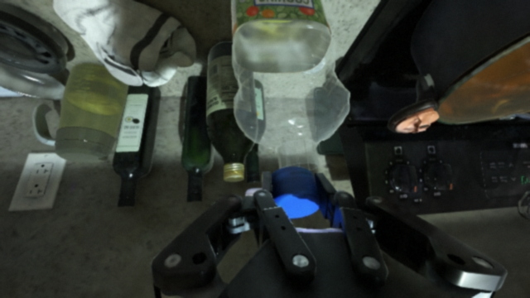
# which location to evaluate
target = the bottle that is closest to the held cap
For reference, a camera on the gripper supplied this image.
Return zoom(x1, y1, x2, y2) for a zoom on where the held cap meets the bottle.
zoom(240, 140, 340, 240)
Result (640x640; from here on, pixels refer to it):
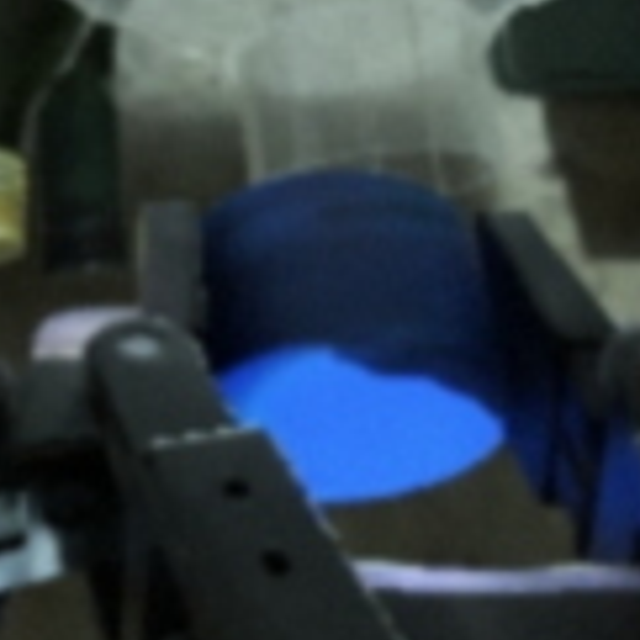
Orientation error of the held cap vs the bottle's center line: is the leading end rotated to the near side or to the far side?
far side
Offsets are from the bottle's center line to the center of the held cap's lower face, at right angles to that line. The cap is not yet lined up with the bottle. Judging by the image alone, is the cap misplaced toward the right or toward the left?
Toward the left
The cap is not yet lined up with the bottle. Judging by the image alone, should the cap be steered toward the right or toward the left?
Toward the right
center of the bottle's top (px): [376, 182]
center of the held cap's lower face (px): [323, 258]
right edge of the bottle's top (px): [505, 167]
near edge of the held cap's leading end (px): [307, 165]
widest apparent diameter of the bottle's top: 253 px
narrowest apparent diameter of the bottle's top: 58 px
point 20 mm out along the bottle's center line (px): [396, 322]
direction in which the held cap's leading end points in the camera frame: [-0.01, -0.71, 0.70]
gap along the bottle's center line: 10.3 mm
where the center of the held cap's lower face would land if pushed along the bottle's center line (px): [315, 187]
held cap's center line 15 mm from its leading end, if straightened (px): [337, 367]
